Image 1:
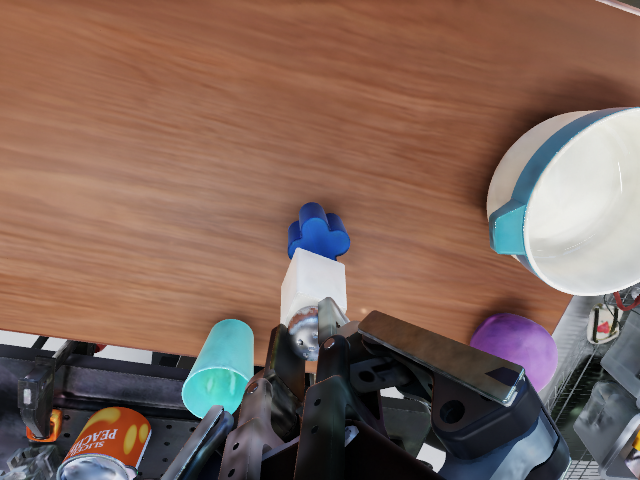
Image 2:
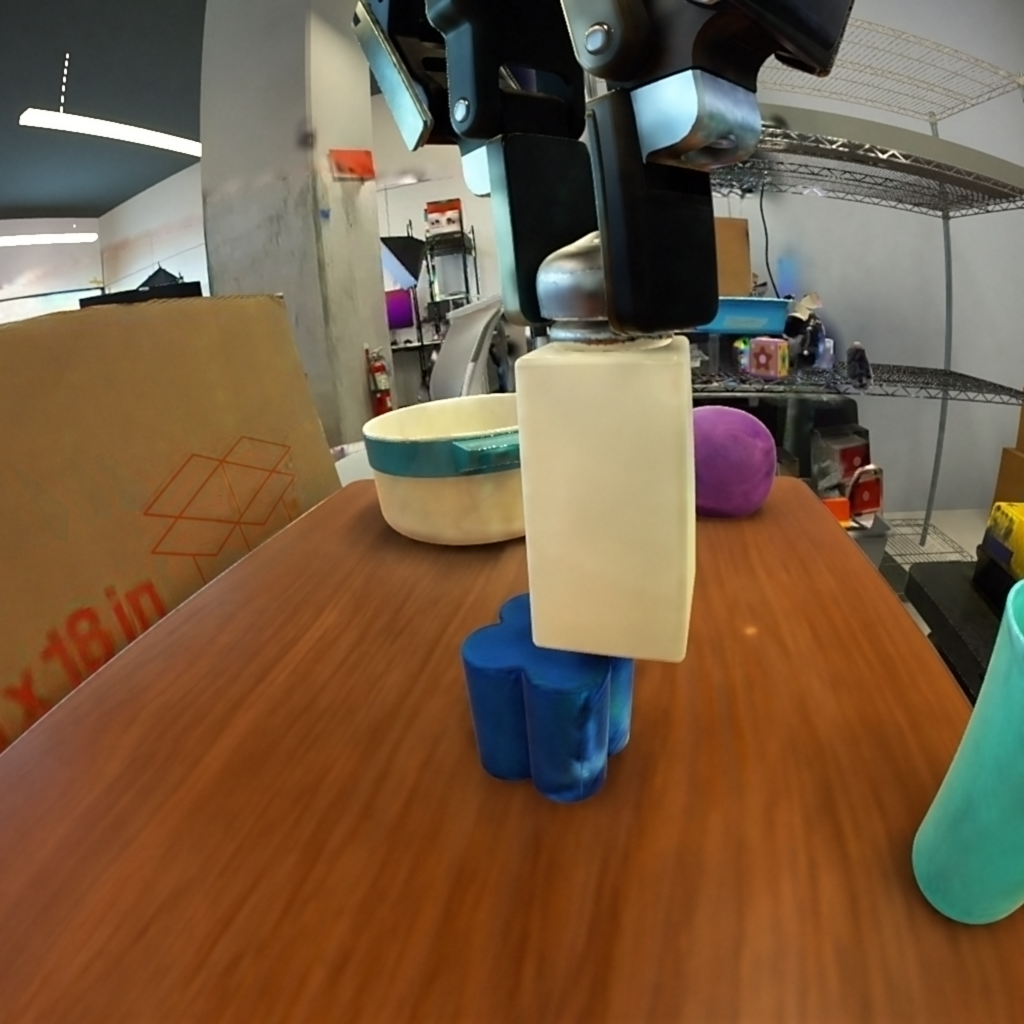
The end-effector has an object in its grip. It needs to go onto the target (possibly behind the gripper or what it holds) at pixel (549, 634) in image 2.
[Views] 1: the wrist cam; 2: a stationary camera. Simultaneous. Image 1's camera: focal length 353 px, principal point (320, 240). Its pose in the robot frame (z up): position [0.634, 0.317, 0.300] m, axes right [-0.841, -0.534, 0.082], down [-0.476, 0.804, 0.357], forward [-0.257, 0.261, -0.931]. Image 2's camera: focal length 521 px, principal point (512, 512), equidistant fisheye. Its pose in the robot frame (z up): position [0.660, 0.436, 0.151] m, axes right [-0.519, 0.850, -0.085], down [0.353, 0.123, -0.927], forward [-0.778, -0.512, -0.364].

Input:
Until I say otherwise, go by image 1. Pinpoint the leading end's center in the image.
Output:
(312, 275)
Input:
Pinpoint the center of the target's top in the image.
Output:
(319, 247)
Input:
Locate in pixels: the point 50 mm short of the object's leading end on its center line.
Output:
(312, 314)
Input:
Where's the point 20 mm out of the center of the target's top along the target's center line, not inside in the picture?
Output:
(321, 259)
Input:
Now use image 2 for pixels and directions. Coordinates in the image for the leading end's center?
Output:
(621, 608)
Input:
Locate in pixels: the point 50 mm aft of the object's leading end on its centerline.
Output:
(615, 388)
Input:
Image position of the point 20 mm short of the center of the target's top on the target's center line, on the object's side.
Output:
(545, 561)
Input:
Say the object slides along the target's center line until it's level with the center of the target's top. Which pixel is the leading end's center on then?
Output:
(620, 639)
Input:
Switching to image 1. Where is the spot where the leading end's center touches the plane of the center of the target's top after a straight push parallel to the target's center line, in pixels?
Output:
(311, 269)
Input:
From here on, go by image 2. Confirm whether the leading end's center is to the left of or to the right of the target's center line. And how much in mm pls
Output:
right, 17.0 mm
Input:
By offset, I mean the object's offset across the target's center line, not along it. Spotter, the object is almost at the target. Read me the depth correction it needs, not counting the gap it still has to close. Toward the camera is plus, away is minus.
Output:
-3.0 mm
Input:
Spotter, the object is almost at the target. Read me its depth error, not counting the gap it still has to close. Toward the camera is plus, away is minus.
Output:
+3.0 mm
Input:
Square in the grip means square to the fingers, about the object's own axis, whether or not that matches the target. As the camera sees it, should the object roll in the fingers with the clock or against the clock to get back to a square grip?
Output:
with the clock
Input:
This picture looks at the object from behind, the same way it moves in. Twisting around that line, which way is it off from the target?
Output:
Counterclockwise.
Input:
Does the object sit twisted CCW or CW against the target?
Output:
It sits twisted 11° CCW.
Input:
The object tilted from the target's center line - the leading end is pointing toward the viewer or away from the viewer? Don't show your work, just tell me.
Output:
away
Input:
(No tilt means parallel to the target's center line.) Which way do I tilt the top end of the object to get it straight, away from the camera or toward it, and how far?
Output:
Away from the camera, 4 degrees
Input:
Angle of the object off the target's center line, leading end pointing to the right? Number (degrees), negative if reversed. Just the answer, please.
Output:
1
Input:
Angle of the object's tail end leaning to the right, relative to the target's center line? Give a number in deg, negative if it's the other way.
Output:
-1
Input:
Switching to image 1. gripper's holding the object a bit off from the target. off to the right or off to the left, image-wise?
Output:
to the left
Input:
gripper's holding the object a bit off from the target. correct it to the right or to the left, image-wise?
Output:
to the right
